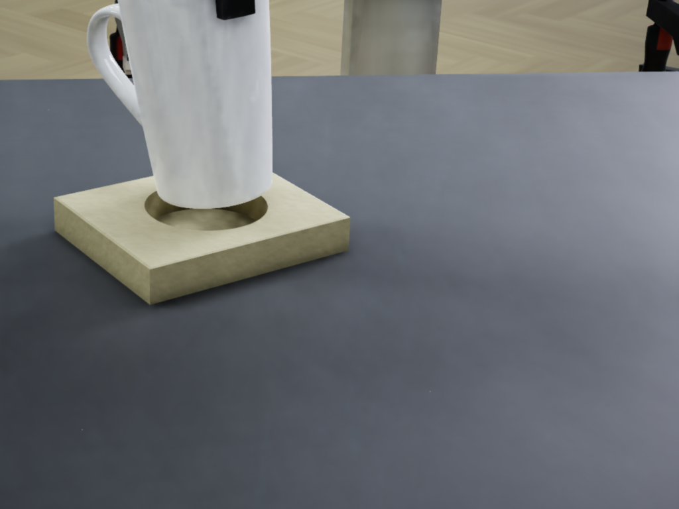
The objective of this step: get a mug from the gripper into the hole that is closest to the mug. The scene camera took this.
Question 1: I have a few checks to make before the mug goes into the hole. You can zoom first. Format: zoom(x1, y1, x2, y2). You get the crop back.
zoom(100, 0, 470, 370)
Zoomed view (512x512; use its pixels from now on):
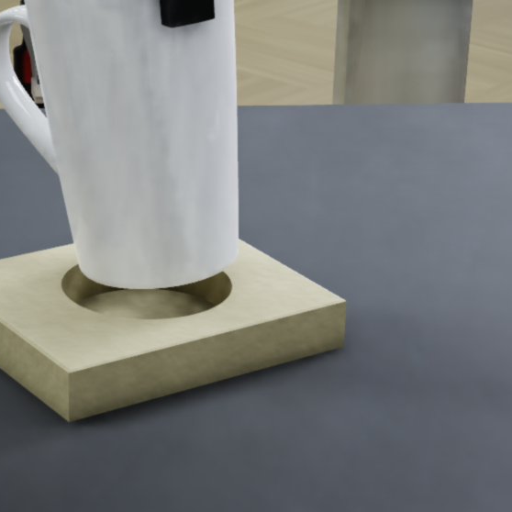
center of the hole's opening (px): [147, 283]
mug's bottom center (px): [159, 260]
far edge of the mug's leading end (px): [160, 232]
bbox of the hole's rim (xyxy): [61, 251, 231, 319]
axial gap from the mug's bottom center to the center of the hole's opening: 9.6 mm
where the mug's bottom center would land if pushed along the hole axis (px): [159, 280]

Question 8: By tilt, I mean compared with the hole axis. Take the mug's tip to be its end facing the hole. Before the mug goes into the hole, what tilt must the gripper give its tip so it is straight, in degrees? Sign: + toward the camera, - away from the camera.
-2°

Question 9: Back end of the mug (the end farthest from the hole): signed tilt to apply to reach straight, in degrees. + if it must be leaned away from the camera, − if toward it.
-2°

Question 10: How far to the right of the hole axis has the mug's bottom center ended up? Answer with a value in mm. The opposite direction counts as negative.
5.1

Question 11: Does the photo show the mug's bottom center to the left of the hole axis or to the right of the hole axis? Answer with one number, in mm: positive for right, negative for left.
5.1

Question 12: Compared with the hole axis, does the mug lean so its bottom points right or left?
right

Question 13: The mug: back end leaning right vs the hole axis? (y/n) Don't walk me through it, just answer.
no
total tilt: 7°
